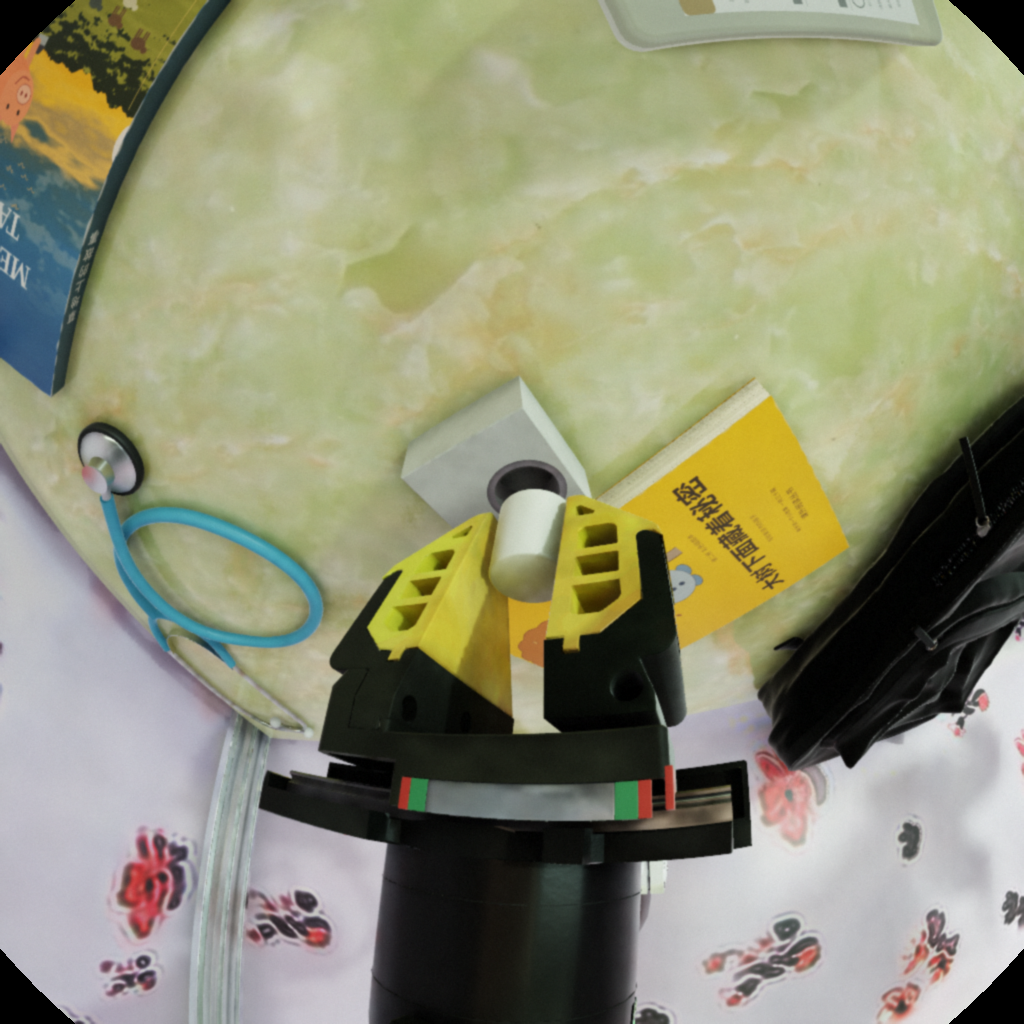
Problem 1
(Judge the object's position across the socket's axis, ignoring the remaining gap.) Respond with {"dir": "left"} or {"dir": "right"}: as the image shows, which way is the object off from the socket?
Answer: {"dir": "right"}
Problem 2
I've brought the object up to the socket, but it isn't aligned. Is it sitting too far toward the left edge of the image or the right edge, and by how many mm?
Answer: The right edge, 2.4 mm
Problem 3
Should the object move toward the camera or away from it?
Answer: away
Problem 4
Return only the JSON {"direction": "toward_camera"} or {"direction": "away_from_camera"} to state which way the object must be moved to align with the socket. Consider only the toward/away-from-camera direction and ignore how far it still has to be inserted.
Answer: {"direction": "away_from_camera"}
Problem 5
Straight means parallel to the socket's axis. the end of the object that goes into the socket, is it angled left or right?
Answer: right
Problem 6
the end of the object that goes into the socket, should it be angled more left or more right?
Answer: left
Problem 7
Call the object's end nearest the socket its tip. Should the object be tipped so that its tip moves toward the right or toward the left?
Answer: Its tip should move toward the left.
